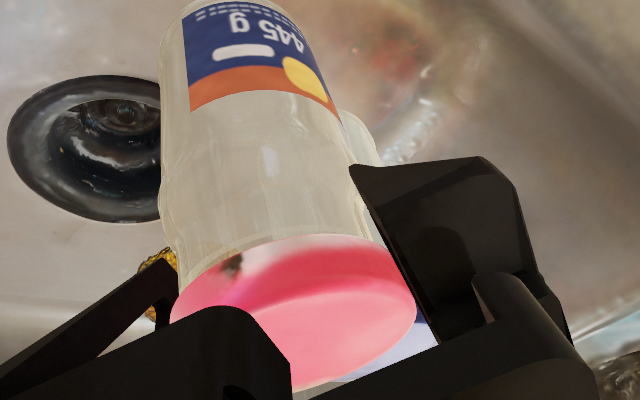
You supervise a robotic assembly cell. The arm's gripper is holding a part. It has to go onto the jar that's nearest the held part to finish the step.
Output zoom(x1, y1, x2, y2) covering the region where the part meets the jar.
zoom(130, 40, 490, 400)
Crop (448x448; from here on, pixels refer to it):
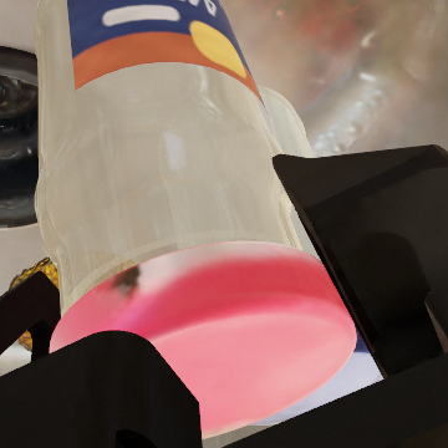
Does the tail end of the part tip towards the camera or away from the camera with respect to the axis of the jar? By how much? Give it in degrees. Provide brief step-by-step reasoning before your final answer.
Leading end at (197, 327)
10 mm back along its center line: (205, 363)
If it were straight, that would be at (205, 364)
The difference has a component of 0.8 px towards the camera
At about 1.67 px/mm, that's 0.8 / 1.67 = 0.5 mm
Its tail end leans asin(0.5 / 10) = 3° that way, so its leading end points away from the camera
So: towards, 3°
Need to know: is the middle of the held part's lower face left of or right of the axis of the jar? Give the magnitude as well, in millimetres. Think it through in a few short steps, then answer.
Leading end at (197, 327), jar at (191, 306)
Gap along the axis ≈ 6.1 mm
Pushed straight on, it lands at (192, 306)
Its miss has a component of 1.2 px right
Scale that way ≈ 3.89 px/mm
Offset = 1.2 / 3.89 = 0.3 mm
So: right, 0.3 mm
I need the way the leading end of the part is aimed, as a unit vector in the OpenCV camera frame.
[-0.25, -0.71, 0.65]
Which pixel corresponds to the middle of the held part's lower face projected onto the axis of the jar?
(196, 327)
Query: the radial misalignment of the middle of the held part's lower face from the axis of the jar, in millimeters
0.3 mm
